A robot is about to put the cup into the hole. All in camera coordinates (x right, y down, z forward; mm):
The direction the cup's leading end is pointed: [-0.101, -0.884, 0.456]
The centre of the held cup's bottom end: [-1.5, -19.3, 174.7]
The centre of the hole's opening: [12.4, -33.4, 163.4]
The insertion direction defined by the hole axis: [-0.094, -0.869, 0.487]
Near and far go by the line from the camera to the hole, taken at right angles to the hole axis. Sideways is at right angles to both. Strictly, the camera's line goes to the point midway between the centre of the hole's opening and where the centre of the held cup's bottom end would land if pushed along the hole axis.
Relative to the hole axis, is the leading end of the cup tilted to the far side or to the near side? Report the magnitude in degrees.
near side, 2°
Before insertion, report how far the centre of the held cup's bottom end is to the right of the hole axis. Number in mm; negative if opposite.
-16.2
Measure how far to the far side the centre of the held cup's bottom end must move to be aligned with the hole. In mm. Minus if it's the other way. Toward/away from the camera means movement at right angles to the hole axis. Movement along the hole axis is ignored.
-15.1
